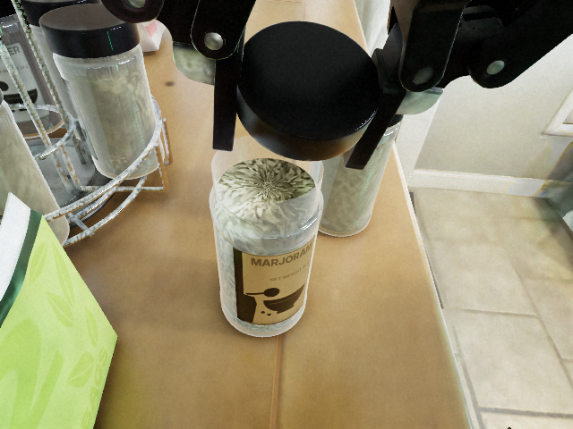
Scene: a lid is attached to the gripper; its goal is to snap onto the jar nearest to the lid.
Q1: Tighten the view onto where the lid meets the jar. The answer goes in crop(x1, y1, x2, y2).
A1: crop(130, 20, 450, 340)
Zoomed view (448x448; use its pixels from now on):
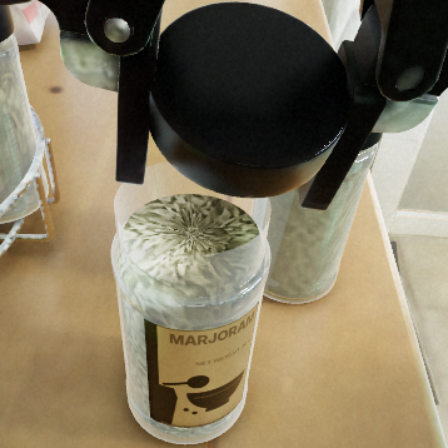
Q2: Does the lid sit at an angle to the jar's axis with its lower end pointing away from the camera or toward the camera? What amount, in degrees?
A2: away, 23.5°
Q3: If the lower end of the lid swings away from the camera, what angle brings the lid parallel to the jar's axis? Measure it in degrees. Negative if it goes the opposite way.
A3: -23.5
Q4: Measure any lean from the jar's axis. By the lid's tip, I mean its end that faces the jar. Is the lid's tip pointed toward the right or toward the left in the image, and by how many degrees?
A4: Toward the left, 6.5°
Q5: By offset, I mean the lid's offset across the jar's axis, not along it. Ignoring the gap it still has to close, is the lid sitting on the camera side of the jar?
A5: No
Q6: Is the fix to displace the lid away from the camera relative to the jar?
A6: No
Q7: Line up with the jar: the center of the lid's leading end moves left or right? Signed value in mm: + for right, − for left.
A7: -10.4
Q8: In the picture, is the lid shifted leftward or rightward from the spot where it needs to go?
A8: It's shifted rightward.
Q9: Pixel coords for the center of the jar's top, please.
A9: (192, 234)
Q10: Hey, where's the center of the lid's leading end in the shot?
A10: (241, 115)
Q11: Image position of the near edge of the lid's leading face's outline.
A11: (233, 197)
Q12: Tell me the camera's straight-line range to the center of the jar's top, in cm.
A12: 13.9 cm
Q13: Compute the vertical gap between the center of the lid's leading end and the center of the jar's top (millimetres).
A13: 32.2 mm
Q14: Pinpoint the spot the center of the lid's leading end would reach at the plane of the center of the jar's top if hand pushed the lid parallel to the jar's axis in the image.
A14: (231, 222)
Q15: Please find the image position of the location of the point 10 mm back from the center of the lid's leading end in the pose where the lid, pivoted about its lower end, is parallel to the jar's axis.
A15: (246, 73)
